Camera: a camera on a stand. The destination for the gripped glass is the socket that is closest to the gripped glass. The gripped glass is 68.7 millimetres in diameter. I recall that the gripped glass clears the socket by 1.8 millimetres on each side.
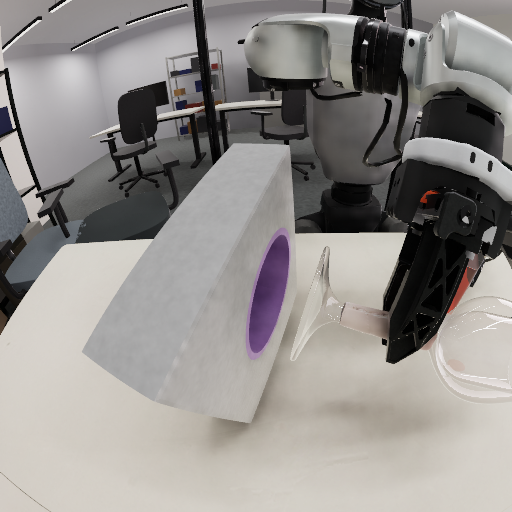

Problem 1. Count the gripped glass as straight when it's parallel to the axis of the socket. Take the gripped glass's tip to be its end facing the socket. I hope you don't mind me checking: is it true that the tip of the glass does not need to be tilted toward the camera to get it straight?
Yes

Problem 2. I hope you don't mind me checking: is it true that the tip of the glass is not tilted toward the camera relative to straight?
No

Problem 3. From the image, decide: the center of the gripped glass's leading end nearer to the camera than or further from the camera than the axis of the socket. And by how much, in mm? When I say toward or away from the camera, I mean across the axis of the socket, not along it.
Hard to tell from this view: probably between 5.0 mm nearer and 7.0 mm further. A closer look or another angle would help.

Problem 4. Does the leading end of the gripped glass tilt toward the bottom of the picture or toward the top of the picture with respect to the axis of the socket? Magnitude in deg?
up, 4°

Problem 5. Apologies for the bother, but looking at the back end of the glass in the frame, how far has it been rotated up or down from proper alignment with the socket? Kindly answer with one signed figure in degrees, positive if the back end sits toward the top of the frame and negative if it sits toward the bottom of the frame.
-4°
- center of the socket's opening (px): (272, 294)
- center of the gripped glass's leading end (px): (309, 303)
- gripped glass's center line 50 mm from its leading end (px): (390, 326)
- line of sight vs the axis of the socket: 77°
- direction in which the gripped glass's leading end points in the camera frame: [-0.92, -0.26, 0.31]
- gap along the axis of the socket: 22.7 mm
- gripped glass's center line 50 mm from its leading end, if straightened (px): (392, 320)
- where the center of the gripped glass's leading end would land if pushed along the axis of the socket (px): (272, 295)
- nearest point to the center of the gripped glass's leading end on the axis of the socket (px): (309, 303)
